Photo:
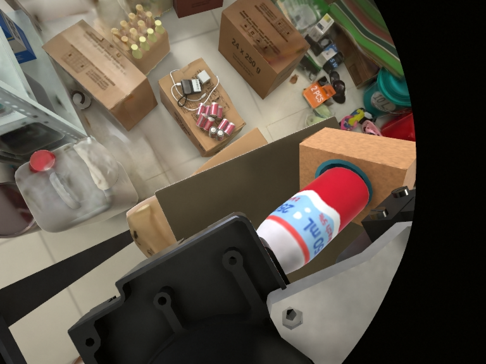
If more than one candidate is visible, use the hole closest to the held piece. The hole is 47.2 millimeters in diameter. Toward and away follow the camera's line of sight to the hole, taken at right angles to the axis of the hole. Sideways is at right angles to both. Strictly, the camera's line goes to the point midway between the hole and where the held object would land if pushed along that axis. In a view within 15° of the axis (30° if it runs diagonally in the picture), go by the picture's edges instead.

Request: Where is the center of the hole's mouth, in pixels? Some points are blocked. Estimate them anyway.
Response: (341, 186)

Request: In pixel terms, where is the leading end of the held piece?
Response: (345, 187)

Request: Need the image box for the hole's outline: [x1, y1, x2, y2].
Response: [318, 163, 367, 207]

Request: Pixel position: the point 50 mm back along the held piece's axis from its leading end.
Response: (311, 217)

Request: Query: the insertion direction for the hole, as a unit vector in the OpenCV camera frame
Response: [0.72, -0.46, 0.52]

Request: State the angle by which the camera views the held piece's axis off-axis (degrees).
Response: 46.7 degrees

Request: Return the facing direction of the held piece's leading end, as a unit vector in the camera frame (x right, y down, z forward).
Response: [0.76, -0.49, 0.42]

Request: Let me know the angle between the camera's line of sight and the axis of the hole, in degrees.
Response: 40.7 degrees

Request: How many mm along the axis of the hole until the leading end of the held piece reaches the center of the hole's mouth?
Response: 2.5 mm

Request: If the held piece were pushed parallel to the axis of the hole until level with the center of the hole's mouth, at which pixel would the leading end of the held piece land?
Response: (347, 186)

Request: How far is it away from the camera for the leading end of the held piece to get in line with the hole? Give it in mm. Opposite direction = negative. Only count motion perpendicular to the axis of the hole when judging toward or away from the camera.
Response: 4.7

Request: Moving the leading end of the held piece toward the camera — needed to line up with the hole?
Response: no

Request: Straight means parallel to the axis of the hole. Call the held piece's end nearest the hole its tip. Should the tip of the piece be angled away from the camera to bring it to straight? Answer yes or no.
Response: yes
